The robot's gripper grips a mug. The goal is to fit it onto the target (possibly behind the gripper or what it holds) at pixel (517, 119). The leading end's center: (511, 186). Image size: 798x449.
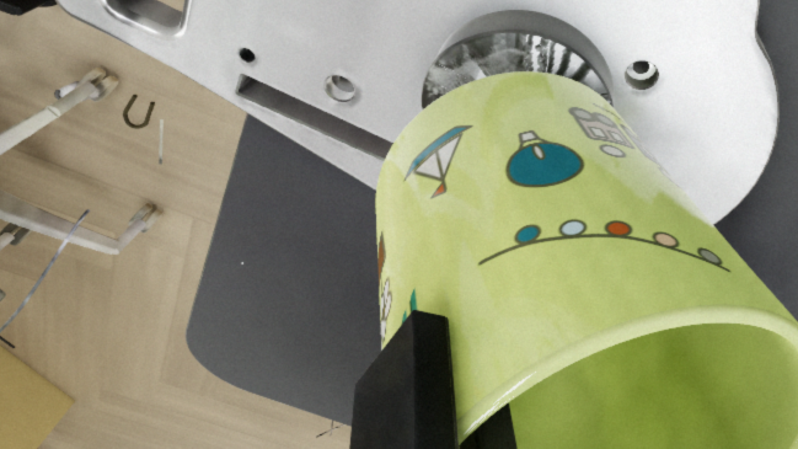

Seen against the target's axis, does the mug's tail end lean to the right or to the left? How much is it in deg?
right, 20.7 degrees
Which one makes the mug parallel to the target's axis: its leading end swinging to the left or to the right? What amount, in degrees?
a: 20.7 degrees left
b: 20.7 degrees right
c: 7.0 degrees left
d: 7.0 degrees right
b
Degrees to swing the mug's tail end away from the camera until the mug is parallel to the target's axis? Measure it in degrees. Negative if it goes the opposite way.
11.0
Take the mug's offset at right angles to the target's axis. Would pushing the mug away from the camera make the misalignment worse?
Yes
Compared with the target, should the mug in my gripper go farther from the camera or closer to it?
It should go closer to the camera.
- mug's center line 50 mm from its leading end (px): (557, 301)
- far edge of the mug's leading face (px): (494, 284)
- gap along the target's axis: 29.6 mm
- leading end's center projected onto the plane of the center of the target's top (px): (523, 132)
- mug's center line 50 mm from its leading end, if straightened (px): (480, 321)
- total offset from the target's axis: 6.1 mm
